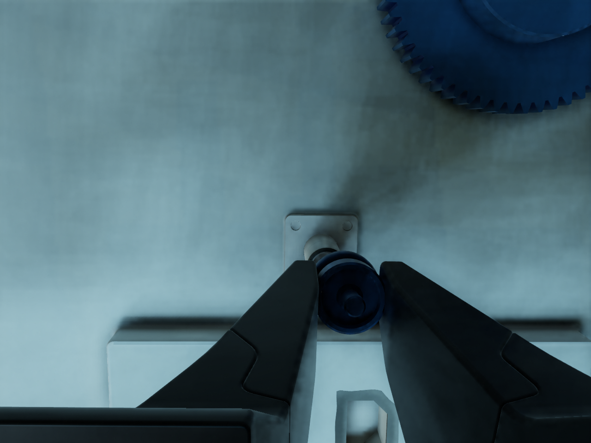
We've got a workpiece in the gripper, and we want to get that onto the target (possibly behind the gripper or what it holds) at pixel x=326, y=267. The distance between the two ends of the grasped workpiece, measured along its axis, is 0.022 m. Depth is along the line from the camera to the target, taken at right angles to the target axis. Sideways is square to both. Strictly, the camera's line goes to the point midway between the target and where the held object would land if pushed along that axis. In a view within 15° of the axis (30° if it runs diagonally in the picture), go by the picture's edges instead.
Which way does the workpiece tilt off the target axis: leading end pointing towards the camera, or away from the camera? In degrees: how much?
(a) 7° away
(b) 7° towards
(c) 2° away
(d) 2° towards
a
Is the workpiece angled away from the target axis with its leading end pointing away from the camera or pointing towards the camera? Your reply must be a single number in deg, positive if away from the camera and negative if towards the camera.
7
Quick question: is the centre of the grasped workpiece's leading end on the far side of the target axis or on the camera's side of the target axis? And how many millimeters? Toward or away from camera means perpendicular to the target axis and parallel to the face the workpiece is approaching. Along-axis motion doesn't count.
4.2 mm to the far side
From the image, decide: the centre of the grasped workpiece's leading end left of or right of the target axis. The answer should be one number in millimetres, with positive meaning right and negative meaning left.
2.0
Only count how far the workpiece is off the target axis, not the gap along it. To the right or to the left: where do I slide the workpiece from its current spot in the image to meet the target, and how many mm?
To the left, 2.0 mm
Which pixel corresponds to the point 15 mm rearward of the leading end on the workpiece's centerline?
(350, 298)
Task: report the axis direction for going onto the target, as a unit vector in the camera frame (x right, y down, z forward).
[-0.03, -0.18, 0.98]
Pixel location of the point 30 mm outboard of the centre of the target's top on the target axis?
(342, 315)
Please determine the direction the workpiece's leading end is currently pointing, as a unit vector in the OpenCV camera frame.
[-0.01, -0.05, 1.00]
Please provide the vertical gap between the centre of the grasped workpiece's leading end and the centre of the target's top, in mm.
2.3
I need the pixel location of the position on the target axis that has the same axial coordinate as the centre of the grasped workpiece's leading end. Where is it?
(327, 270)
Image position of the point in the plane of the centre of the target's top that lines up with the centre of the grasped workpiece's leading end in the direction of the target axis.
(341, 281)
